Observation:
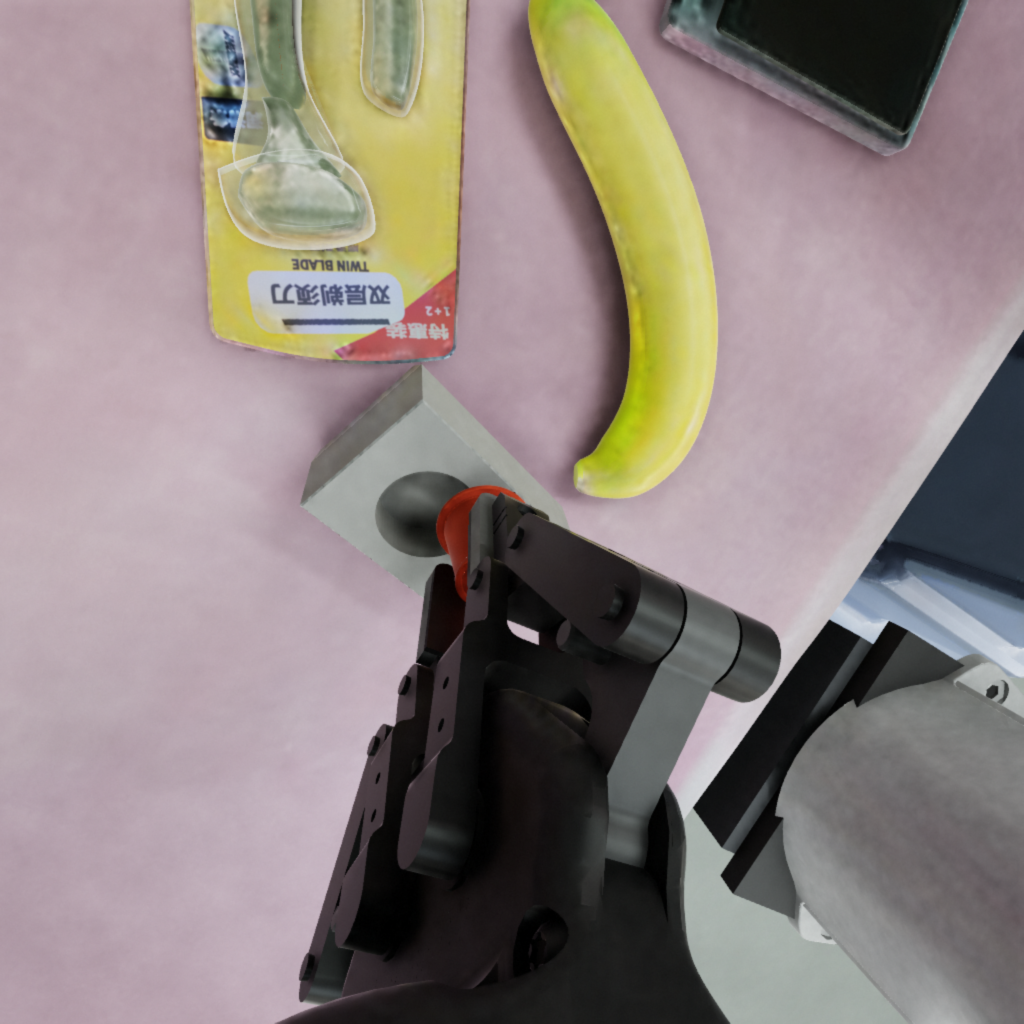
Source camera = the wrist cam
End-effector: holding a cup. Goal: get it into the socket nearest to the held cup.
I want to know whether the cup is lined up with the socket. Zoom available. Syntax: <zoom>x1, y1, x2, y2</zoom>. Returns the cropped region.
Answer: <zoom>300, 360, 650, 710</zoom>
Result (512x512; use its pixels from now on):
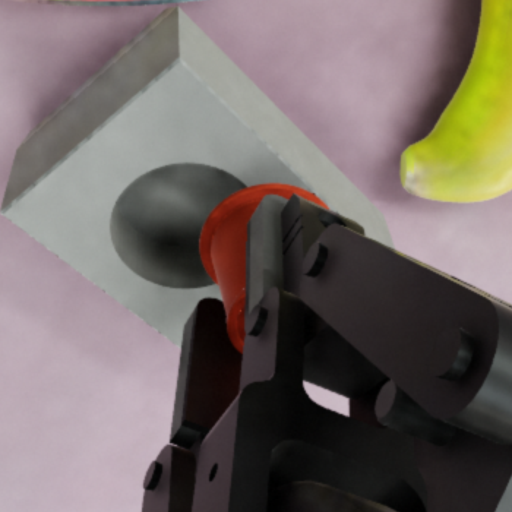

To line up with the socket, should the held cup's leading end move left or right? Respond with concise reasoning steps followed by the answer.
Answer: Leading end at (269, 241), socket at (187, 228)
Gap along the axis ≈ 7.7 mm
Pushed straight in, it lands at (266, 222)
Its miss has a component of 79.5 px right
Scale that way ≈ 4.41 px/mm
Offset = 79.5 / 4.41 = 18.0 mm
So: Left

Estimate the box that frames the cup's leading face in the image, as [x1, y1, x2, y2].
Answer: [199, 182, 339, 296]

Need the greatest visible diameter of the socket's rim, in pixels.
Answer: 153 px

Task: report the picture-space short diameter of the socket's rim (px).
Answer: 125 px

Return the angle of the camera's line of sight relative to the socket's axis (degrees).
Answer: 34°

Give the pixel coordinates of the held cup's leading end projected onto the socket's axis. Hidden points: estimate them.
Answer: (188, 248)
